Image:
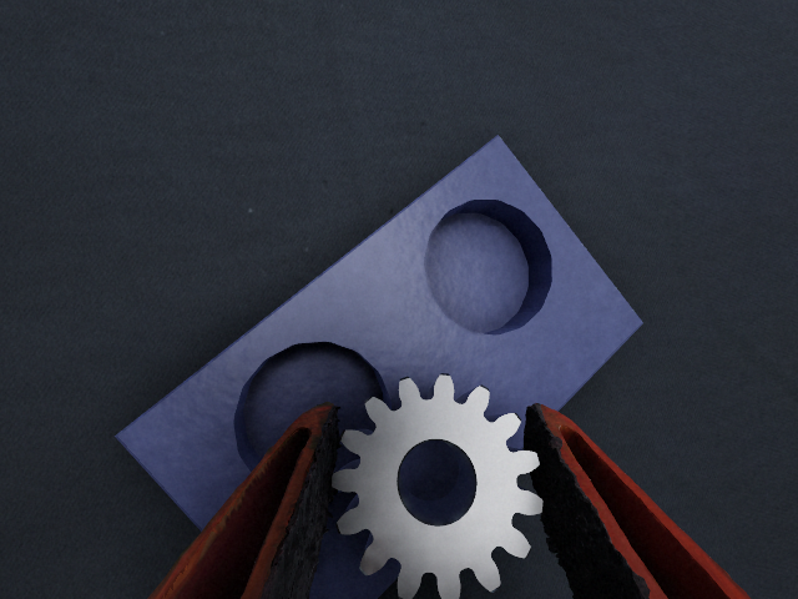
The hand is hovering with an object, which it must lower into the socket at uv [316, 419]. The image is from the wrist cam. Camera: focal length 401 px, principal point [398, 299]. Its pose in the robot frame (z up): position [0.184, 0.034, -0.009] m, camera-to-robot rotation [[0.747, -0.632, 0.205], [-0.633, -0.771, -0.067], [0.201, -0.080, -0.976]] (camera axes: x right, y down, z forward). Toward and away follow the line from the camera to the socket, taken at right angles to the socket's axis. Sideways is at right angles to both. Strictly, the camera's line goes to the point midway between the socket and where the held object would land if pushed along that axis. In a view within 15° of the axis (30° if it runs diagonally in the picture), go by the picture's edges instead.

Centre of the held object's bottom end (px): [429, 468]

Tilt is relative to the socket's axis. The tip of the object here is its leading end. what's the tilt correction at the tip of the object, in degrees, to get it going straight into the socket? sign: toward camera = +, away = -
+17°

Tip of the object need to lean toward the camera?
Yes

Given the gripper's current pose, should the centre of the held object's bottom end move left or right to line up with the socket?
Left

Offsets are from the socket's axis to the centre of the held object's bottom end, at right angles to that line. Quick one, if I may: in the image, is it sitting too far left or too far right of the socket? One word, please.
right

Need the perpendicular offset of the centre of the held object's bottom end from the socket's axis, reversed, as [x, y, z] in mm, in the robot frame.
[-15.3, 26.2, 0.0]

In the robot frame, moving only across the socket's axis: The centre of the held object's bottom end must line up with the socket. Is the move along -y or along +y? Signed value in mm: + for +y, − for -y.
+26.2

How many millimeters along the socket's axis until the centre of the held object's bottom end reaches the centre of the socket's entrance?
Hard to tell from nearly end-on: about 14 to 27 mm. A side view would help.

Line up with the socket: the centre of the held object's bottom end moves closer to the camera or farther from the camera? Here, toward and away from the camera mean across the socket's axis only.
Closer

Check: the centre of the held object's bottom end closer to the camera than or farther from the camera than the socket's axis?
Farther

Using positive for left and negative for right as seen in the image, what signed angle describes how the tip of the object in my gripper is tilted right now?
-5°

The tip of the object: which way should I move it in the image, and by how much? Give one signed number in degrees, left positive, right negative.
5°

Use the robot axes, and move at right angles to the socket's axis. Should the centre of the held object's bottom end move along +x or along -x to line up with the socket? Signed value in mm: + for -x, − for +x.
+15.3
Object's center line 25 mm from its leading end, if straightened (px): [464, 510]

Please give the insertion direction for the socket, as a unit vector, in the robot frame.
[0.00, 0.00, -1.00]
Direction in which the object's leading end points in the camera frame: [0.01, 0.30, 0.95]
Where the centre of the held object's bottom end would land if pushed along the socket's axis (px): [414, 450]
